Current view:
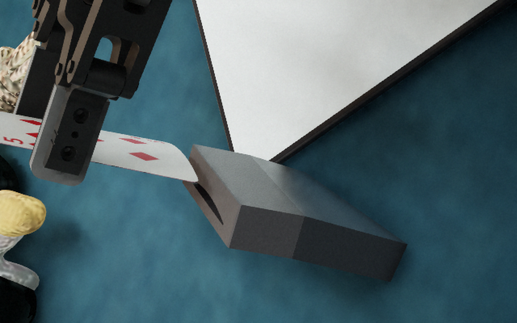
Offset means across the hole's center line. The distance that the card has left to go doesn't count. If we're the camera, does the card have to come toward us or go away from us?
toward us

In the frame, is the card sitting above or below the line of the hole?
Above

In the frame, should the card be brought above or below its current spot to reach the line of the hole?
Below

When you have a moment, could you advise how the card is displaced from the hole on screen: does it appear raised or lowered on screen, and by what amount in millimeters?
Raised, 14.4 mm
